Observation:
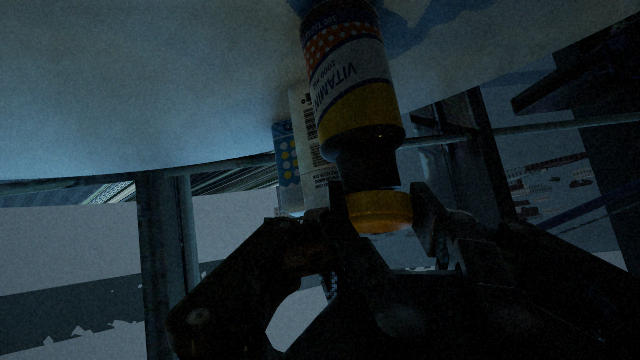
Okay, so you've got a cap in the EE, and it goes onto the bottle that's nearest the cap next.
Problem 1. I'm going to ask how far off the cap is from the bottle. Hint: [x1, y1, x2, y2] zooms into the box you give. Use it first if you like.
[320, 150, 430, 260]
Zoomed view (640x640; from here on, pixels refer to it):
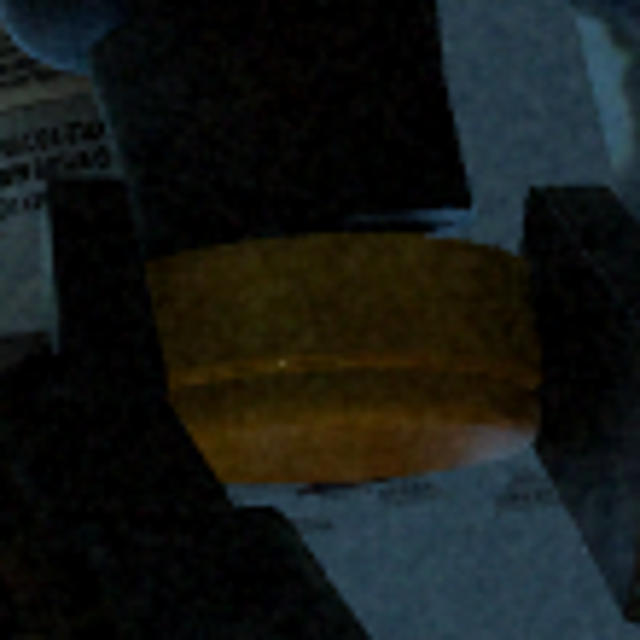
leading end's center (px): x=308, y=291
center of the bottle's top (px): x=304, y=251
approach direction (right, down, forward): [-0.16, -0.97, 0.19]
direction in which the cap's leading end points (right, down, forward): [-0.03, -0.96, 0.29]
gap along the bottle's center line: 4 mm
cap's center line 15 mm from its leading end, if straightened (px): x=340, y=453
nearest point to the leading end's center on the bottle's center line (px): x=312, y=290
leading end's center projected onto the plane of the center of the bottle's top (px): x=300, y=252
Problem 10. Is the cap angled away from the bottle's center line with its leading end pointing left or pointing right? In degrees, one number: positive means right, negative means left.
6
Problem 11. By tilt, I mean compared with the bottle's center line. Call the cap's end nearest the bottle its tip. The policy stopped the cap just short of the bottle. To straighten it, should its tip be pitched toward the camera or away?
Its tip should be pitched toward the camera.
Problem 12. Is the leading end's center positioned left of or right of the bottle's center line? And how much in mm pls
0 mm
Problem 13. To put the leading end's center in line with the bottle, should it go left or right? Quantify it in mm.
0 mm
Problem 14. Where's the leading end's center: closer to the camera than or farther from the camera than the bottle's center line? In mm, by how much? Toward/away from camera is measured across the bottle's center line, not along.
Can't tell exactly from this view: probably between 2 mm closer and 16 mm farther. I'd look again from closer, or from another side.
